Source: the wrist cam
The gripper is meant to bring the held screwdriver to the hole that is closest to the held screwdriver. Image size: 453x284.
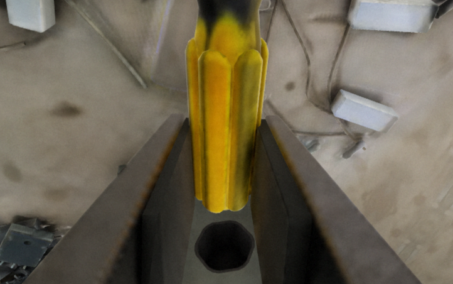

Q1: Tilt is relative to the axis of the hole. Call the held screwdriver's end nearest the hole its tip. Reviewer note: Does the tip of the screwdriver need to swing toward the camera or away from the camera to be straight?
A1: The tip needs to swing 2° away from the camera.
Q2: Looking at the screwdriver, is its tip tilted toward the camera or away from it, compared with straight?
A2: toward
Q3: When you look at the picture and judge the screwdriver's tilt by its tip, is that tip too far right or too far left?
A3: The tip is too far left.
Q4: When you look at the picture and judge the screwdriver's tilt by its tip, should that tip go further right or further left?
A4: The tip should go further right.
